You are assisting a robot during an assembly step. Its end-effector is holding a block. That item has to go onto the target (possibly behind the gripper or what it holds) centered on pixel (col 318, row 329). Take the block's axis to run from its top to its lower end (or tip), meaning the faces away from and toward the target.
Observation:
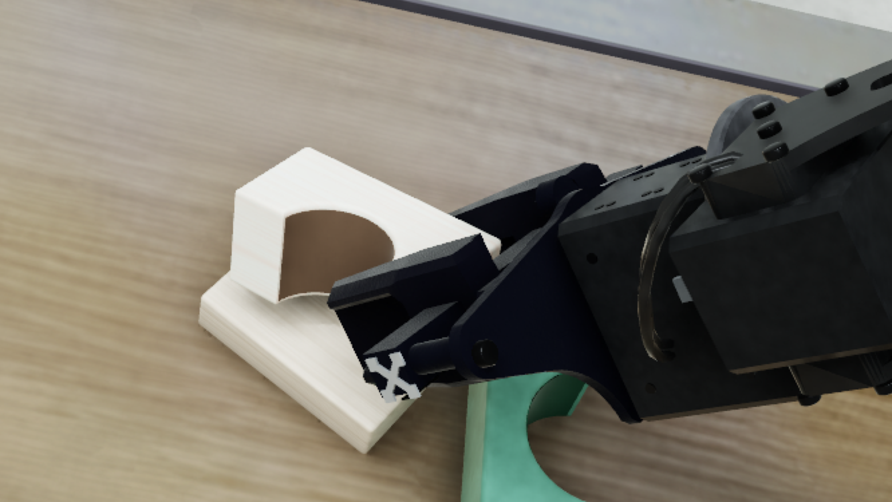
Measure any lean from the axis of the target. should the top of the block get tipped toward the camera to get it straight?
yes
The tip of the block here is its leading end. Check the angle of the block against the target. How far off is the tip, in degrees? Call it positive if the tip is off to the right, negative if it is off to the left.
+6°
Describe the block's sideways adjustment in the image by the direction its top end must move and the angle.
Right, 6°
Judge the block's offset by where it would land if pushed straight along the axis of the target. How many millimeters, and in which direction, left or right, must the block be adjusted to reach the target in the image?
8 mm, left
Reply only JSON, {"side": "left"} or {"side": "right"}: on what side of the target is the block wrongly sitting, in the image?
{"side": "right"}
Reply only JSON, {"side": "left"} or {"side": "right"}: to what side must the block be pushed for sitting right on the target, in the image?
{"side": "left"}
